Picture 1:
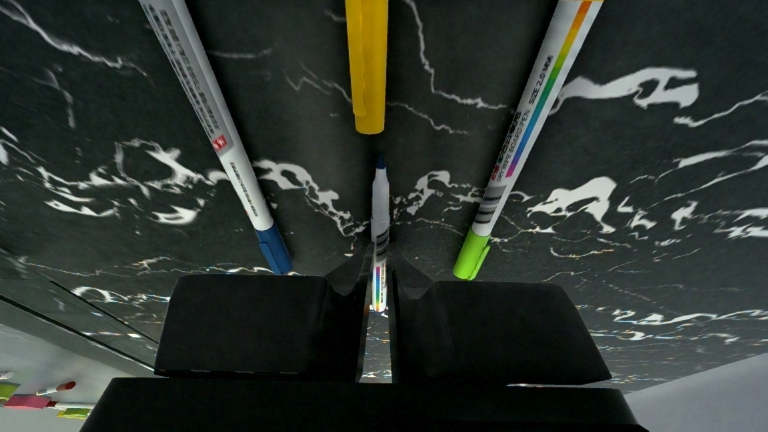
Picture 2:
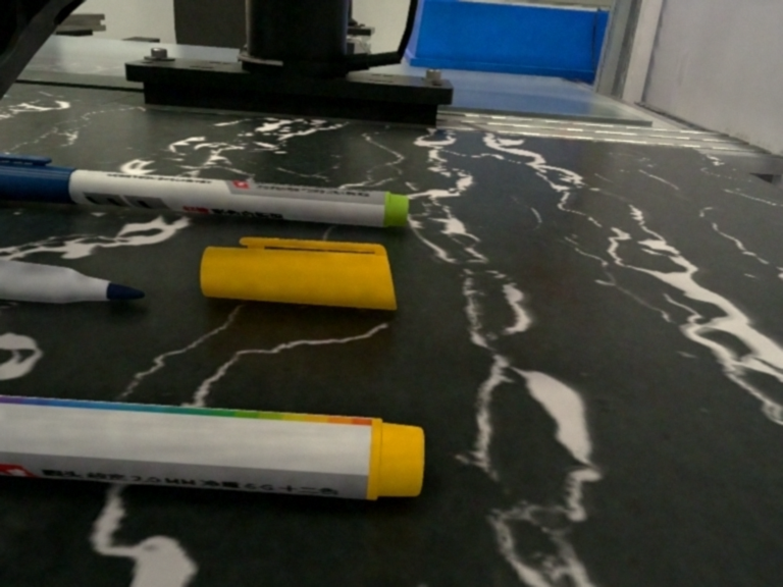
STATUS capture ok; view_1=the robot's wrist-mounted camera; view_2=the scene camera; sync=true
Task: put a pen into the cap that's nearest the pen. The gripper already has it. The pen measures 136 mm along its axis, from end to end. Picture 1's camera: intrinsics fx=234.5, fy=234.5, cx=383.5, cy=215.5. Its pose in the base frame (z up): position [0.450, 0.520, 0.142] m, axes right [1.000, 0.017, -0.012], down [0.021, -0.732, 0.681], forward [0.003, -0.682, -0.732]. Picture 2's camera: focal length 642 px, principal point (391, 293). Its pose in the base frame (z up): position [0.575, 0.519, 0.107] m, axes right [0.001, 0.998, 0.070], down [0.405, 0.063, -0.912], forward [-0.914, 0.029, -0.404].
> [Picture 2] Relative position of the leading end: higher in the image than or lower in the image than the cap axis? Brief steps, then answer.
Leading end at (145, 294), cap at (207, 271)
Gap along the axis ≈ 12.3 mm
Pushed straight in, it lands at (202, 298)
Its miss has a component of 26.9 px toward the bottom of the picture
Scale that way ≈ 4.61 px/mm
Offset = 26.9 / 4.61 = 5.8 mm
=> lower

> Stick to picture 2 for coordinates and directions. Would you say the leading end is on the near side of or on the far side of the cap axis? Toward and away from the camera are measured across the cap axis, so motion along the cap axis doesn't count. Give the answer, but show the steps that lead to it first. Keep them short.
Picture 2: leading end at (145, 294), cap at (207, 271)
Picture 1: leading end at (381, 152), cap at (369, 128)
Let g be the gap along the axis, d the offset away from picture 2's camera, and s the offset downward in picture 2
s ≈ 5.9 mm
In picture 2 it looks 12.5 mm out along the axis: 0.97 g - 0.25 d + 0.01 s = 12.5
In picture 1 it looks 4.7 mm across the axis (right is positive): -0.88 d + 0.47 s = 4.7
Solving: g = 12.3 mm, d = -2.2 mm
=> near side

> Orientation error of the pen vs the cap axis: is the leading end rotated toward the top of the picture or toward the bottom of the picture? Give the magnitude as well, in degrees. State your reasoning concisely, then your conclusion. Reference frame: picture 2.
Leading end at (145, 294)
20 mm back along its center line: (50, 284)
If it were straight, that would be at (50, 289)
The difference has a component of 4.8 px toward the top of the picture
At about 4.68 px/mm, that's 4.8 / 4.68 = 1.0 mm
Its rear end leans asin(1.0 / 20) = 3° that way, so its leading end points toward the bottom of the picture
=> 3 degrees down

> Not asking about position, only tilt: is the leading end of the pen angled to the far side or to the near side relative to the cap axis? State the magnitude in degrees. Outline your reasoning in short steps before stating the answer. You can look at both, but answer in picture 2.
Leading end at (145, 294)
20 mm back along its center line: (50, 284)
If it were straight, that would be at (50, 289)
The difference has a component of 1.0 px to the near side
At about 2.36 px/mm, that's 1.0 / 2.36 = 0.4 mm
Its rear end leans asin(0.4 / 20) = 1° that way, so its leading end points to the far side
=> 1 degree to the far side
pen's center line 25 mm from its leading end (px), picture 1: (380, 198)
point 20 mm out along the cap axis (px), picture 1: (371, 172)
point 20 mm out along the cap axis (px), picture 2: (114, 266)
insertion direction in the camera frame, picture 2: [1.00, 0.06, 0.03]
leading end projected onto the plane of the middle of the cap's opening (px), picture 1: (381, 124)
